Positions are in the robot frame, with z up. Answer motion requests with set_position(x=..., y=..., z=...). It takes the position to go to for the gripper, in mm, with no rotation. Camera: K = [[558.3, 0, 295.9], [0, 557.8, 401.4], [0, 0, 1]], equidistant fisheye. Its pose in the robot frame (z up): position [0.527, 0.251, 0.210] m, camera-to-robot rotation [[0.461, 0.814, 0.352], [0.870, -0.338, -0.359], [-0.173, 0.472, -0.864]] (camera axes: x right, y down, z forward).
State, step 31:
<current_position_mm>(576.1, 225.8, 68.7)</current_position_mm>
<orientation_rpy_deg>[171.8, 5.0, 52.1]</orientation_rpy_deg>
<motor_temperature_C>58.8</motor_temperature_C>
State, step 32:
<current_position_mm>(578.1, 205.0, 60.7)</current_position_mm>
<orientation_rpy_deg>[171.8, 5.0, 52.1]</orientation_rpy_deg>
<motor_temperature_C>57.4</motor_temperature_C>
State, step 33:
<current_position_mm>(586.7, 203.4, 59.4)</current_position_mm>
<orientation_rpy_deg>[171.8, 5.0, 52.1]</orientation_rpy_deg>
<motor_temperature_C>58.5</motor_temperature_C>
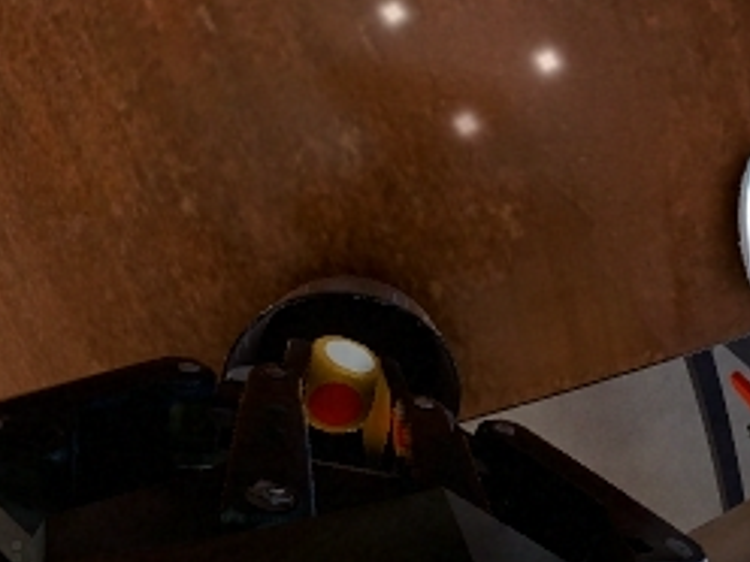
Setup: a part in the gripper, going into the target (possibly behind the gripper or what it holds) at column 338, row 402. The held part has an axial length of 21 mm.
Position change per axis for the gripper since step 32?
(8.6, -1.6, -1.3)

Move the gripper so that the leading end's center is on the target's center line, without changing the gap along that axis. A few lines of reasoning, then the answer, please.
Now at (586.7, 203.4, 59.4)
Move by (18.1, -10.4, 0.0)
x: 586.7 + 18.1 = 604.8
y: 203.4 - 10.4 = 193.0
z: 59.4 + 0.0 = 59.4
Final answer: set_position(x=604.8, y=193.0, z=59.4)
